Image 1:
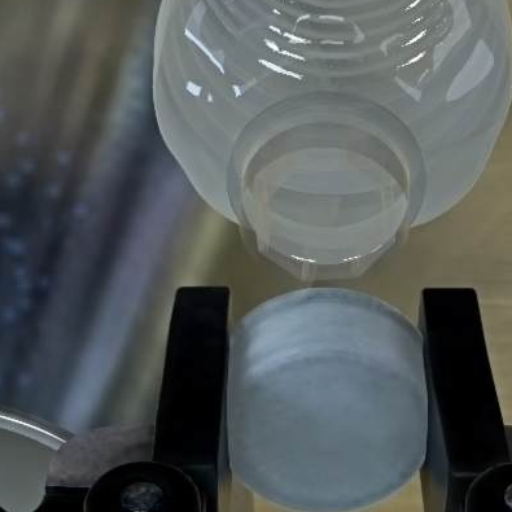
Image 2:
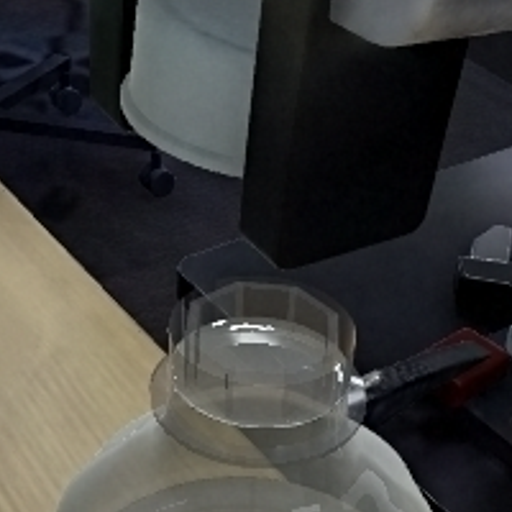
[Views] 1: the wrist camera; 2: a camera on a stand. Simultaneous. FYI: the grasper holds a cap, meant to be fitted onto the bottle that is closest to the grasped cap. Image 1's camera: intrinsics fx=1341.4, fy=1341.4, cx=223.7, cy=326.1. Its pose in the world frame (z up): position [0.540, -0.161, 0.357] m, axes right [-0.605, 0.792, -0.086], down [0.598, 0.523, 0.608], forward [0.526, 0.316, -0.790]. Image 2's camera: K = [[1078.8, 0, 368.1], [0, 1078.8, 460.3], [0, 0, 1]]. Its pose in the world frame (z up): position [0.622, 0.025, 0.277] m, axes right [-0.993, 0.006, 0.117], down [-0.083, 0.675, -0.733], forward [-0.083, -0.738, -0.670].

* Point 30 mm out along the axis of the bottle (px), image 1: (317, 350)
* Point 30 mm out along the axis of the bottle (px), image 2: (276, 114)
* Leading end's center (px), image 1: (323, 380)
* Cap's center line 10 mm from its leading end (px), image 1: (325, 427)
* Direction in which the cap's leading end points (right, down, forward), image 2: [-0.21, 0.73, 0.65]
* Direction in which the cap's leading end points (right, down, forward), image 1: [0.04, -0.55, 0.84]
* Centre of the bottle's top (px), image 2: (263, 325)
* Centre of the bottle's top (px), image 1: (323, 223)
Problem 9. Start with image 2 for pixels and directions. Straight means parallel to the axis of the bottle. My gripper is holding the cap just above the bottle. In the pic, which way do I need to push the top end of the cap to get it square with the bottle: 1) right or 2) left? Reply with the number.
2
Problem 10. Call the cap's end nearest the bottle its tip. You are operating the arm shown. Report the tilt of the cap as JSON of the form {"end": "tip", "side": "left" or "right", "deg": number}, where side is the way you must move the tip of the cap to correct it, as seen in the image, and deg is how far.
{"end": "tip", "side": "right", "deg": 5}
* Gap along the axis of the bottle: 30.9 mm
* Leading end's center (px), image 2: (250, 118)
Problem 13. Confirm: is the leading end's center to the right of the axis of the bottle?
No
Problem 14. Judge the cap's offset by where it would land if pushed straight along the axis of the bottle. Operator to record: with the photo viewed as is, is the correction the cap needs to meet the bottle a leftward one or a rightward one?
Rightward
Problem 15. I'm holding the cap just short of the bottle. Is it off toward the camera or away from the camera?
It's off toward the camera.
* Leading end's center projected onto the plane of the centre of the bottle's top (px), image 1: (328, 247)
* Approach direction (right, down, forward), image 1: [0.09, -0.61, 0.79]
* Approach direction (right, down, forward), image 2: [-0.12, 0.73, 0.67]
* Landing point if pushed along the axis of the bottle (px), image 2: (240, 338)
